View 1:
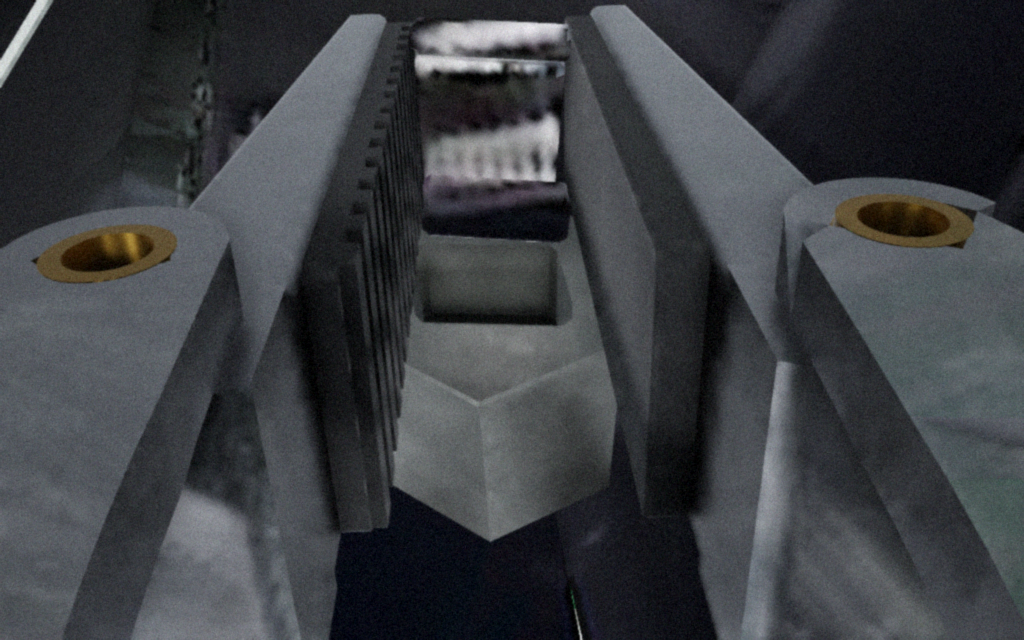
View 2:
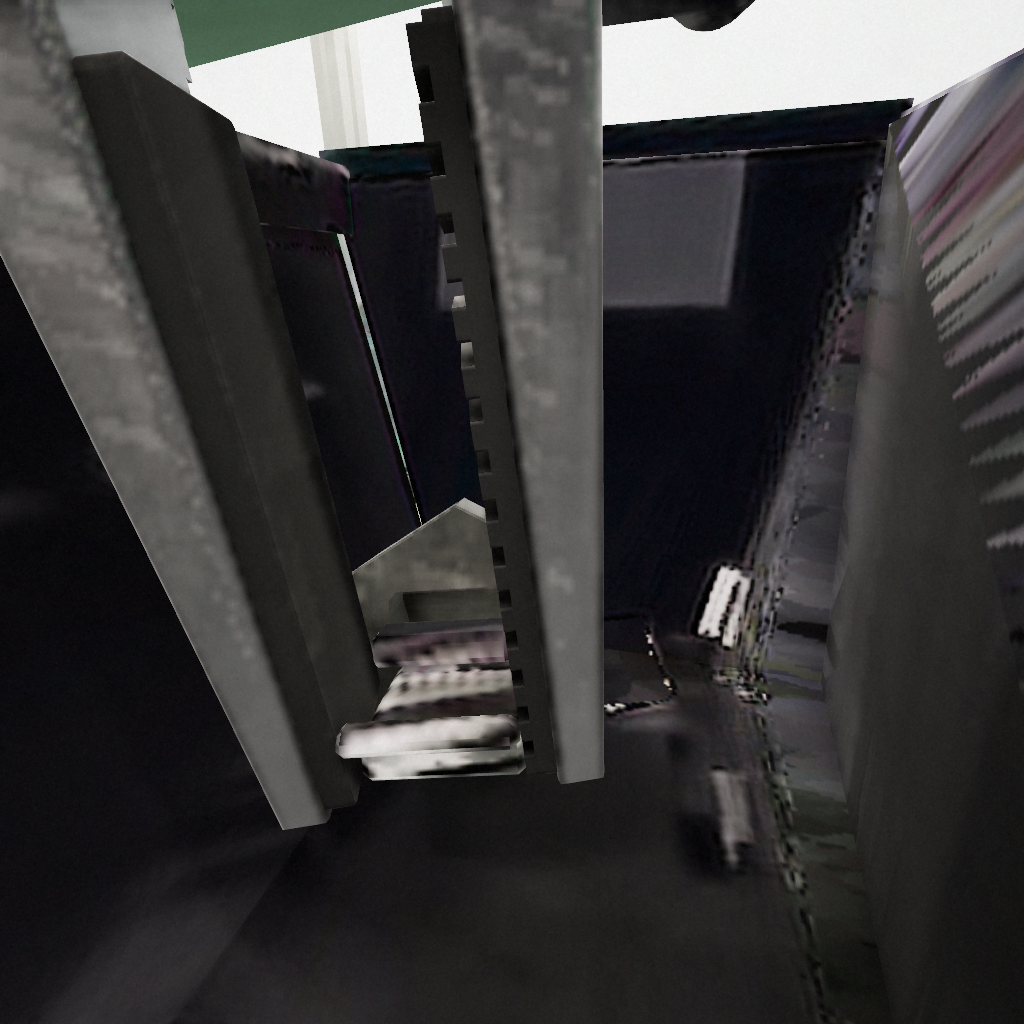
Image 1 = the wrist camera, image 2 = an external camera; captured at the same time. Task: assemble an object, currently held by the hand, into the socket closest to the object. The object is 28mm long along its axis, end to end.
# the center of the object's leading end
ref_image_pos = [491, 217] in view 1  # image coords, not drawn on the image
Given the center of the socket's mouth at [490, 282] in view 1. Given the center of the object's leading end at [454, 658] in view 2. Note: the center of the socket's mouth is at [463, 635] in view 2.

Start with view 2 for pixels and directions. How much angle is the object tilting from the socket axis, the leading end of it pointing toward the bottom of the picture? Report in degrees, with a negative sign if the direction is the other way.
-3
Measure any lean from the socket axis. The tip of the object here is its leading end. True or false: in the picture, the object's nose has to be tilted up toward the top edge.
False
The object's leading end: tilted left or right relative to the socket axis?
right
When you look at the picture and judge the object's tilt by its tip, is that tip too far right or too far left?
The tip is too far right.
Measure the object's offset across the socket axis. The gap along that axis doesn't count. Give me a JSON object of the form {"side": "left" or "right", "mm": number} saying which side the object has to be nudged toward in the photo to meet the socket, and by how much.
{"side": "right", "mm": 0.6}
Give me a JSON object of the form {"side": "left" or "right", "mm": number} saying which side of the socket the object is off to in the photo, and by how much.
{"side": "left", "mm": 0.6}
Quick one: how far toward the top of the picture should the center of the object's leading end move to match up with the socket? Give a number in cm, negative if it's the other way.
0.00
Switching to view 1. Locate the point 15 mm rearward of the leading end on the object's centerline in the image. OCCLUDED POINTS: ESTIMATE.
[494, 119]
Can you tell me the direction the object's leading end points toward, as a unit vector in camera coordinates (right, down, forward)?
[-0.04, 0.69, 0.72]
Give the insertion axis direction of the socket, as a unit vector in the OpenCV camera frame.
[0.02, 0.66, 0.75]
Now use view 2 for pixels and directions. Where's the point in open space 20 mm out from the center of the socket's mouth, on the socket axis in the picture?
[456, 676]
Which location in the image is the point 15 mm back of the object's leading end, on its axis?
[440, 702]
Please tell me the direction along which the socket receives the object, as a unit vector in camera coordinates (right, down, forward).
[-0.04, -0.06, 1.00]
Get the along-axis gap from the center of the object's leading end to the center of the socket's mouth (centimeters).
1.23
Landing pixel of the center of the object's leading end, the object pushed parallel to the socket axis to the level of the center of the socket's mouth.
[459, 635]
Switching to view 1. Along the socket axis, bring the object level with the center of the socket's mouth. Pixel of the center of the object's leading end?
[494, 283]
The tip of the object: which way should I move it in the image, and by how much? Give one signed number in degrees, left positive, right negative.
-4°
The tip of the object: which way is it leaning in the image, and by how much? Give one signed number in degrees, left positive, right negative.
4°
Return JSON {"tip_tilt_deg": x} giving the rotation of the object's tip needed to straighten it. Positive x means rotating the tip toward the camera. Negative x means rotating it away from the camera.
{"tip_tilt_deg": -2}
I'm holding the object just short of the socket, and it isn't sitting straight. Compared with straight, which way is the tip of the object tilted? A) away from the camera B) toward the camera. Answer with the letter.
B
